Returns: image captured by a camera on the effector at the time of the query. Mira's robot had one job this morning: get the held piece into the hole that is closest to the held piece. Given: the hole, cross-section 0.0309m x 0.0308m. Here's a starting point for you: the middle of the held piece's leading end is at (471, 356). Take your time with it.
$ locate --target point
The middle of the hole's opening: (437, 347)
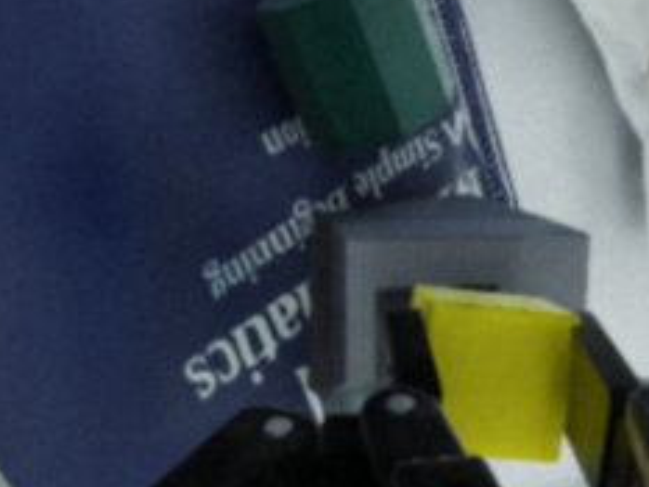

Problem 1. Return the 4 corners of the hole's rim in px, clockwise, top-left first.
(374, 288), (499, 284), (495, 403), (374, 410)
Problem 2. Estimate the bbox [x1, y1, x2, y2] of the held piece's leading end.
[397, 283, 543, 425]
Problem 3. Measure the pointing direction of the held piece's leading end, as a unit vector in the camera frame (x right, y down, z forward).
[-0.08, -0.13, 0.99]
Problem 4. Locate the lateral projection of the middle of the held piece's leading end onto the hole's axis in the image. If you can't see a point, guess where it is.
(455, 370)
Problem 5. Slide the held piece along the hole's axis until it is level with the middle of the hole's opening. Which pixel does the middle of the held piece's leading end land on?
(451, 334)
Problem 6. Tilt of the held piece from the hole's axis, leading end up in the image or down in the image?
down
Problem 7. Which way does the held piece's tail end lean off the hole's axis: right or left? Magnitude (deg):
left, 4.8°
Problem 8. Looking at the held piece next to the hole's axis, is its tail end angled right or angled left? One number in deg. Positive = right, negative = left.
-4.8
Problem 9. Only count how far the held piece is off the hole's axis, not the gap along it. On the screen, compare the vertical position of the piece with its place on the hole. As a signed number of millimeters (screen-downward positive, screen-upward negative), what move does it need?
+3.2 mm
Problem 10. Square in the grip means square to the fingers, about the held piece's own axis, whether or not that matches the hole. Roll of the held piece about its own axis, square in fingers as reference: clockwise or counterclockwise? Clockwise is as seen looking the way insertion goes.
clockwise
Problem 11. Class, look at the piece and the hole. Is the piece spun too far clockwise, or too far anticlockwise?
clockwise
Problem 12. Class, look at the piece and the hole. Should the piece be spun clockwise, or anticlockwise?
anticlockwise
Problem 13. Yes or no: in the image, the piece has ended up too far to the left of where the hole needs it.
No
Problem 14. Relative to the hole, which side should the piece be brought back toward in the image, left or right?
Left
